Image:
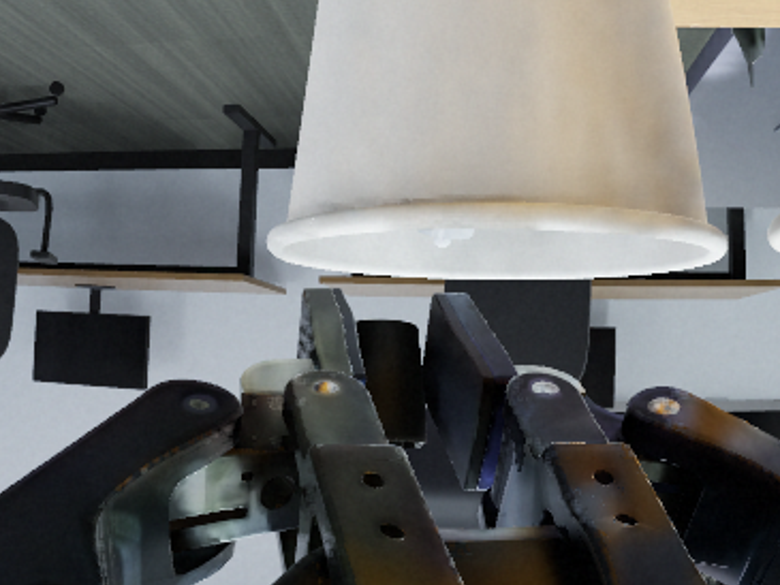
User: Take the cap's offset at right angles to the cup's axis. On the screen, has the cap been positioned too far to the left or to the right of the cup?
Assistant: It has been positioned too far to the left.
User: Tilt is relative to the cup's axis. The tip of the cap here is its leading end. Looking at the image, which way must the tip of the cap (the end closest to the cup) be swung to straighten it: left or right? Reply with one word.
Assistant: right
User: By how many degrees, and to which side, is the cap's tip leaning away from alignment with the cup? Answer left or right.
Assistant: 3 degrees, left
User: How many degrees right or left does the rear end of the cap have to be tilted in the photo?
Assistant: 3° left.
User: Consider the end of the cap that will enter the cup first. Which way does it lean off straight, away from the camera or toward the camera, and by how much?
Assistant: Away from the camera, 12°
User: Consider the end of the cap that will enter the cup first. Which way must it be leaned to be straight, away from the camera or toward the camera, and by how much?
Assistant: Toward the camera, 12°
